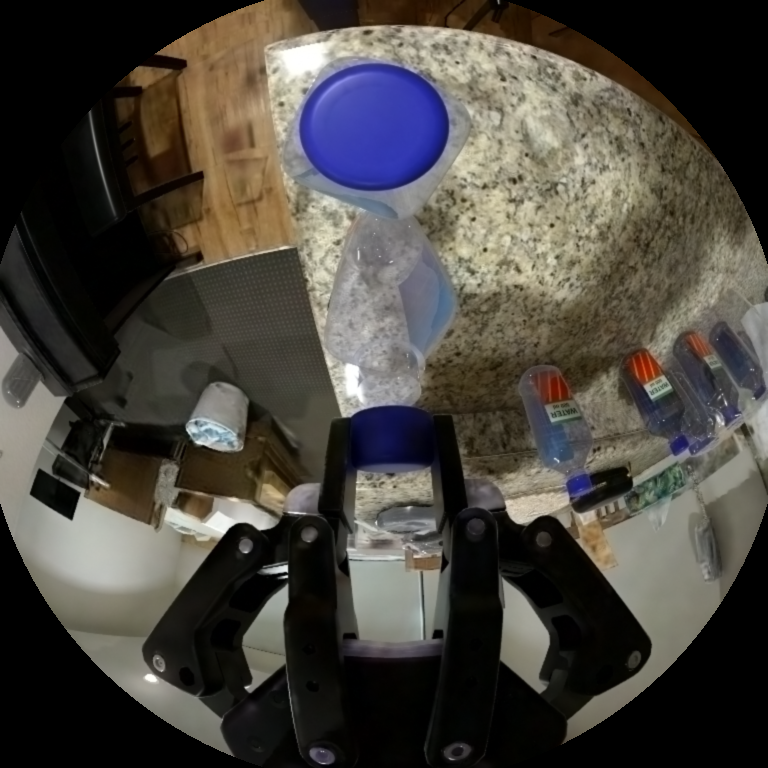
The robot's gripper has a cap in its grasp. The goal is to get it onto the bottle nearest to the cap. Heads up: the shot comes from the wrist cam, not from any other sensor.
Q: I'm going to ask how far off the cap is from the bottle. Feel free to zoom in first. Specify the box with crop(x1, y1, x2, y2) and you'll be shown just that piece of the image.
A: crop(310, 340, 460, 490)
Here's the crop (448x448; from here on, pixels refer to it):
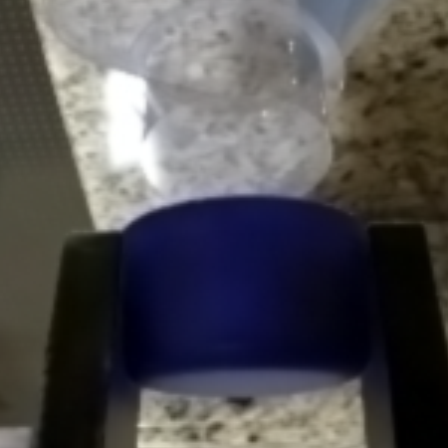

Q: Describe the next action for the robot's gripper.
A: Swing the cap's tail end 14.9 deg towards the camera, pivoting on its leading end. Then slide it straight on.

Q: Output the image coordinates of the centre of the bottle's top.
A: (236, 158)

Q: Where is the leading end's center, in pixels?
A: (243, 238)

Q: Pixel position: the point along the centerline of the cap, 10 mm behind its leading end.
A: (245, 316)

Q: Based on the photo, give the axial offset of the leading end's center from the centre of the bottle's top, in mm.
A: 12.7

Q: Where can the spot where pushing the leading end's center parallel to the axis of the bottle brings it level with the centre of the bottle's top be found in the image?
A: (239, 158)

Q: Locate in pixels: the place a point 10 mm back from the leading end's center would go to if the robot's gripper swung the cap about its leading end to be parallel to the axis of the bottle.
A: (245, 309)
